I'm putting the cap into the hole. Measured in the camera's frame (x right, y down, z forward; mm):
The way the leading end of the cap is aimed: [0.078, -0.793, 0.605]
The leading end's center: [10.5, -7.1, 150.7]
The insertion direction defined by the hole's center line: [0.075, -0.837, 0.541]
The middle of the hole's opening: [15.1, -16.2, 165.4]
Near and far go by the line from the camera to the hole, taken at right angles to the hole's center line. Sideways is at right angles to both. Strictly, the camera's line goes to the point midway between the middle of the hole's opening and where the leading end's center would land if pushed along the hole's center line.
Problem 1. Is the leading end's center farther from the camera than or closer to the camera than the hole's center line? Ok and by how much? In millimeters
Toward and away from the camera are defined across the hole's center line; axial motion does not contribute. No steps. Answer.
closer, 7.6 mm
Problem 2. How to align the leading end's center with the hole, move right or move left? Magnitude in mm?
right, 3.1 mm
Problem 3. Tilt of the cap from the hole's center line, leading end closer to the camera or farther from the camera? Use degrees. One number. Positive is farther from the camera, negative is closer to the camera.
+4
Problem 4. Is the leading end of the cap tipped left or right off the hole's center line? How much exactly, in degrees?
0°
